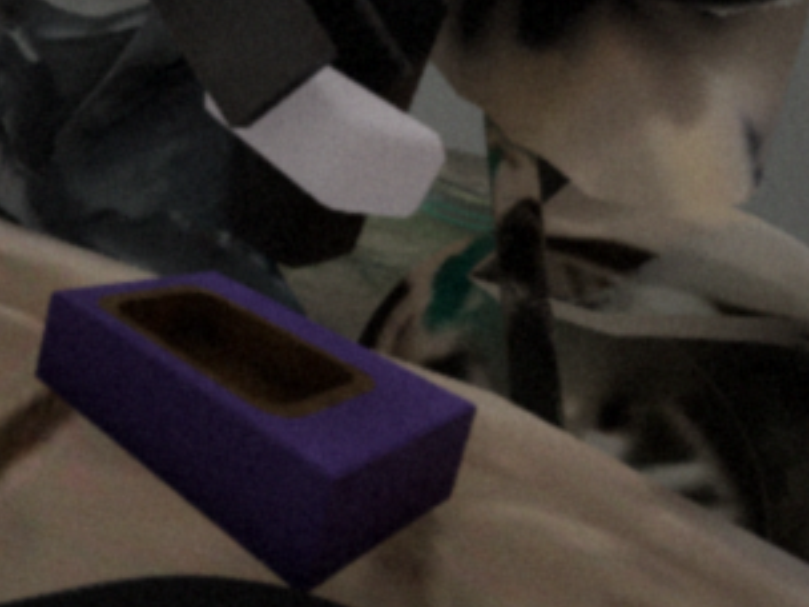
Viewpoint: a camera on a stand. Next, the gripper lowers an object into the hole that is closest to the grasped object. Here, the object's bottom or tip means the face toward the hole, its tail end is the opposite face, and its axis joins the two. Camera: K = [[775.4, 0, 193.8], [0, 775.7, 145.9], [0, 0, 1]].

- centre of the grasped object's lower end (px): [300, 162]
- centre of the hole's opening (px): [231, 340]
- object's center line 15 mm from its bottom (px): [337, 89]
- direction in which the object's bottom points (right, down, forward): [-0.40, 0.87, 0.30]
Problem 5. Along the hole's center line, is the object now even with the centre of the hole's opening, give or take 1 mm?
no
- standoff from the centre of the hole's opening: 33.8 mm
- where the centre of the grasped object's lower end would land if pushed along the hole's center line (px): [258, 332]
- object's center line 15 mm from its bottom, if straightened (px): [319, 82]
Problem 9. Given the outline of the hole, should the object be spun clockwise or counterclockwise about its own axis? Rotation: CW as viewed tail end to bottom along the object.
counterclockwise
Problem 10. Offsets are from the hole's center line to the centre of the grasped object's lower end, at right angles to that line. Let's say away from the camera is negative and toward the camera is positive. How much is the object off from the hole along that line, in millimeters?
-7.1 mm
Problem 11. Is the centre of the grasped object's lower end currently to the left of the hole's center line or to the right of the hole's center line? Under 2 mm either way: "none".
right
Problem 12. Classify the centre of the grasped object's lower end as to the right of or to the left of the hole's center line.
right
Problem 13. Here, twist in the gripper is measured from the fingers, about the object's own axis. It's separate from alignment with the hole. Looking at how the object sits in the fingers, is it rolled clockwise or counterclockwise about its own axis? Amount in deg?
clockwise, 15°
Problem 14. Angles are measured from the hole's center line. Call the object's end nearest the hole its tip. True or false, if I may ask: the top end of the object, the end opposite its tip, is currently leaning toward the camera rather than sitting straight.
True
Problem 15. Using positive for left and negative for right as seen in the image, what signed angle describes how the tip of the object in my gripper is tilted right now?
13°
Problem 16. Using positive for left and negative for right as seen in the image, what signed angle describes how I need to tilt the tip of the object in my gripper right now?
-13°
